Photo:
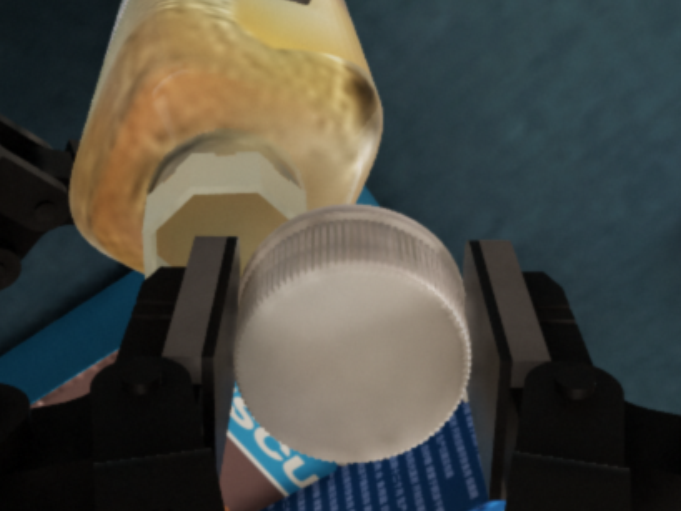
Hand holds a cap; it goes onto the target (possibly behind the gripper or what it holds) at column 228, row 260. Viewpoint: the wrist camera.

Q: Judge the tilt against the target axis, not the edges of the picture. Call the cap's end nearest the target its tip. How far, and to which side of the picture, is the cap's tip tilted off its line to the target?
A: 5.2° to the right

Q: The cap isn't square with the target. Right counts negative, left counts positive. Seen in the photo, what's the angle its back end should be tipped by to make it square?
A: -5.2°

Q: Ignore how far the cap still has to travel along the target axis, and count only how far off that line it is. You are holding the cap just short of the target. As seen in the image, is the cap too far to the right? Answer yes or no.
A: Yes

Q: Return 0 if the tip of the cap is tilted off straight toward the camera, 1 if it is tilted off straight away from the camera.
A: 1

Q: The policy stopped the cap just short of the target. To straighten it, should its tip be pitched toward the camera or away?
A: Its tip should be pitched toward the camera.
